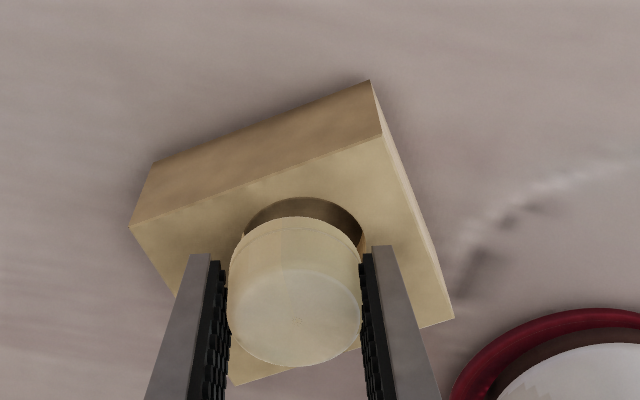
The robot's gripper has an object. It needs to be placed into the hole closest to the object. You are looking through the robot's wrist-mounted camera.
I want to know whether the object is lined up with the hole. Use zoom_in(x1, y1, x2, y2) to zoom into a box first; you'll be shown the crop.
zoom_in(200, 130, 450, 380)
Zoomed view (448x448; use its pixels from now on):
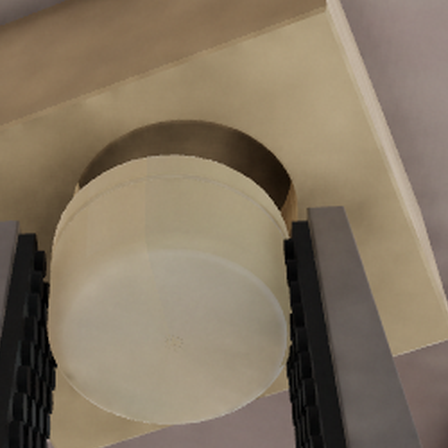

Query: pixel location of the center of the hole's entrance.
(185, 216)

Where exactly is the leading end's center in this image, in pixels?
(171, 251)

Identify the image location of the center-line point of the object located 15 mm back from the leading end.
(171, 329)

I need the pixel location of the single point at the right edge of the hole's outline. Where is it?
(298, 216)

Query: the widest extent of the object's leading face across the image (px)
236 px

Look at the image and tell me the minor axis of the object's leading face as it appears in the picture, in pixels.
187 px

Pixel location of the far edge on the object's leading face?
(172, 340)

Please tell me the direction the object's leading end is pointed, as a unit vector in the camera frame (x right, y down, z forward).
[-0.03, -0.52, 0.85]

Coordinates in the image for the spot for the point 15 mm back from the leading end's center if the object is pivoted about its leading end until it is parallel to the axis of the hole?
(171, 329)

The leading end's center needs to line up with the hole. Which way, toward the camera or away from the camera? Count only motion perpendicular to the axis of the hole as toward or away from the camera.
away

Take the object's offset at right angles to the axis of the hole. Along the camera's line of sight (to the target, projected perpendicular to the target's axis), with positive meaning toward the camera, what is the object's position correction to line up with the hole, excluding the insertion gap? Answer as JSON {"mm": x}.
{"mm": -2.5}

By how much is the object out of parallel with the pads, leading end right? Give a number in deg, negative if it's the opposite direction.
0

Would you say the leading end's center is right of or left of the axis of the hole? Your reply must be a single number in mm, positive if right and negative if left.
-1.8
